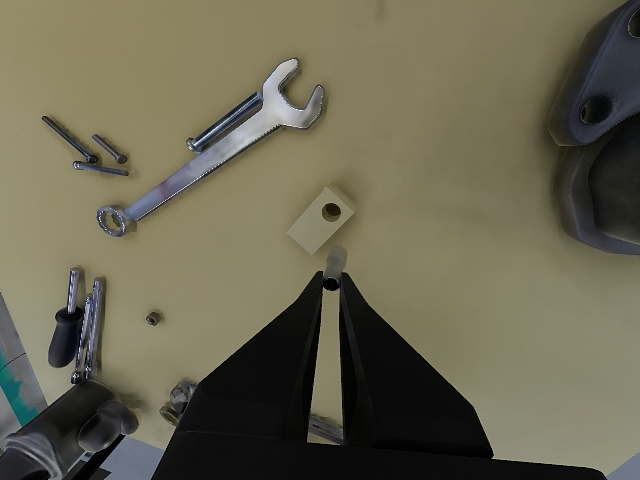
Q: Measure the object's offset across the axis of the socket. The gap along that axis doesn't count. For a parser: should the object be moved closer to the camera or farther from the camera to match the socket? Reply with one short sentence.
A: It should be moved closer to the camera.
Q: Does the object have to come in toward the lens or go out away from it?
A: in
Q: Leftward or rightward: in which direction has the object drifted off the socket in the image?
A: Rightward
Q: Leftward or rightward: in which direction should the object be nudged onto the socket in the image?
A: Leftward
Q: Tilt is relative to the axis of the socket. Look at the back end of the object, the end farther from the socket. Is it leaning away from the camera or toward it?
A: Away
